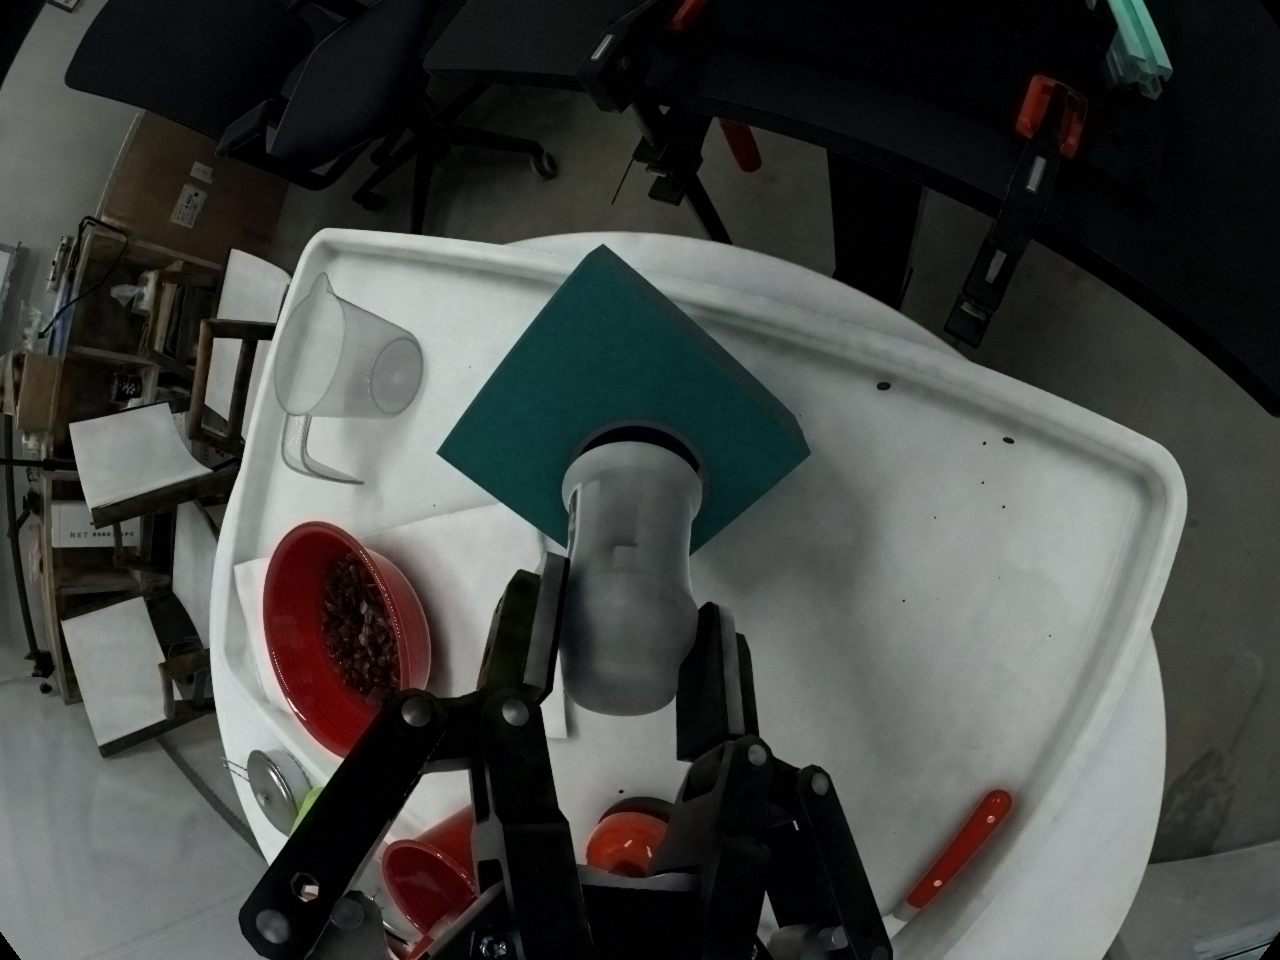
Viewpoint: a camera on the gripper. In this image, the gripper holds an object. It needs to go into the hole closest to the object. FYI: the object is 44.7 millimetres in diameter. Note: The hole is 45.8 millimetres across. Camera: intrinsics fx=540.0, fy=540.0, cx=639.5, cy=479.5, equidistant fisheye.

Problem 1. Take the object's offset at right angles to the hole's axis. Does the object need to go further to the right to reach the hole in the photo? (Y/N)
Y
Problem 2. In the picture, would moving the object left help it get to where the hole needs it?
No
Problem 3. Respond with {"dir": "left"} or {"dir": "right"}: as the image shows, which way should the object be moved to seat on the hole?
{"dir": "right"}
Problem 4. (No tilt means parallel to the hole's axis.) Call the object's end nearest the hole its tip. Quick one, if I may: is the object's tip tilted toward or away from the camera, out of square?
Toward
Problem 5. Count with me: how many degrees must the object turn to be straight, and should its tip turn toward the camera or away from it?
13 degrees, away from the camera.
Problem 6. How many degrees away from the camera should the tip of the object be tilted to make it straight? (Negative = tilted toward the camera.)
13°
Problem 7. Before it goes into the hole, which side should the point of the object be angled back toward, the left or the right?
It should be angled back toward the right.
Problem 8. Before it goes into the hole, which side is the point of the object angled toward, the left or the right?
It's angled toward the left.
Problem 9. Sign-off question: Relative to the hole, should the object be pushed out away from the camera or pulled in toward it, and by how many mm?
Out away from the camera, 6 mm
